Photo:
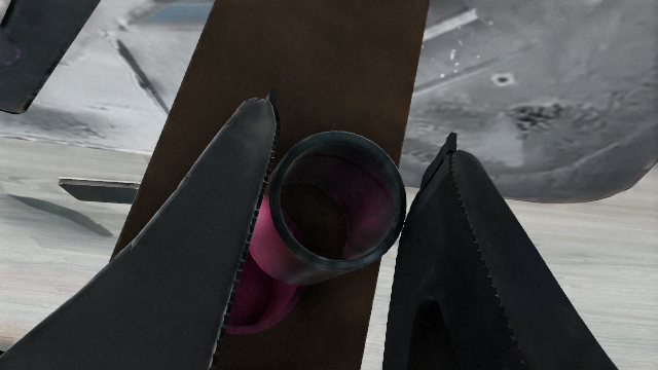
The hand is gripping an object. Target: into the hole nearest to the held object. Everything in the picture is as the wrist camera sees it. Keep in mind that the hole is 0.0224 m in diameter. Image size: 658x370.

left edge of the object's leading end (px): (244, 223)
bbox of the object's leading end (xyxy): [244, 175, 353, 285]
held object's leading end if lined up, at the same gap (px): (246, 251)
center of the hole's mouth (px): (238, 258)
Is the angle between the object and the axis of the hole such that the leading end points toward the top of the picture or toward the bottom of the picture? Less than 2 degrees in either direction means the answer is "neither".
up
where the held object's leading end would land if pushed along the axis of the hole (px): (290, 237)
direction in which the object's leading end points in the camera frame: [-0.27, 0.24, 0.93]
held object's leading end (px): (300, 229)
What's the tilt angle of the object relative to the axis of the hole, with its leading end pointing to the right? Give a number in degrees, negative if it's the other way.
8
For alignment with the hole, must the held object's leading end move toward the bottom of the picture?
yes
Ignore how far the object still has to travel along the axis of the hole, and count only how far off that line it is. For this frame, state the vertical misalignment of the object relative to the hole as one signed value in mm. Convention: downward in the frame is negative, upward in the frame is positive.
+5.0 mm
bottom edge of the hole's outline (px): (235, 326)
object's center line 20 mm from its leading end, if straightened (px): (350, 189)
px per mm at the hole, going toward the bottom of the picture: 5.8
